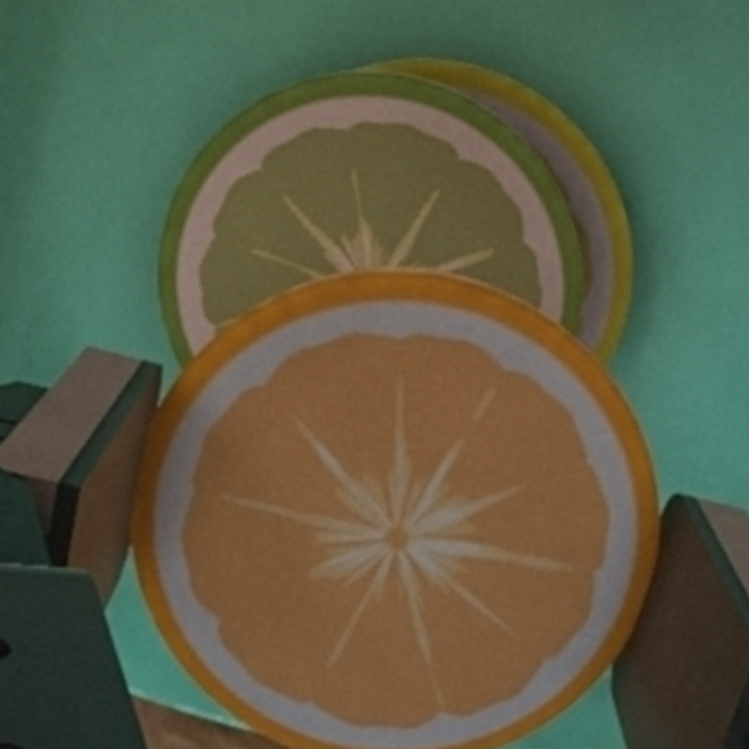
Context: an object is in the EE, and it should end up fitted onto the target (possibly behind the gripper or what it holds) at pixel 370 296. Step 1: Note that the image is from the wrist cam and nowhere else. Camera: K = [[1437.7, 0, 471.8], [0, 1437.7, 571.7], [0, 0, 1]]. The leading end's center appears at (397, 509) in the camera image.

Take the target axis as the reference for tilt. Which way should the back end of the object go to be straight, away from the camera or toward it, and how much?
Away from the camera, 6 degrees.
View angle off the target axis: 17°
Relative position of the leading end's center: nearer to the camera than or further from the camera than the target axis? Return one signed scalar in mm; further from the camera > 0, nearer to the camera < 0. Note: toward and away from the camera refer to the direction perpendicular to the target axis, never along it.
10.6
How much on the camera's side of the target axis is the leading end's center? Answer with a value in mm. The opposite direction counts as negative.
-10.6
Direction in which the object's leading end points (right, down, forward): [-0.05, -0.38, 0.92]
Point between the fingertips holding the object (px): (398, 539)
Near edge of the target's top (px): (390, 73)
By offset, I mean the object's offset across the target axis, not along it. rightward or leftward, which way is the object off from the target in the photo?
rightward
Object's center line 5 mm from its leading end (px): (397, 527)
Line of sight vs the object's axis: 20°
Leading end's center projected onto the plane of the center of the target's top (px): (404, 384)
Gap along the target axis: 35.4 mm
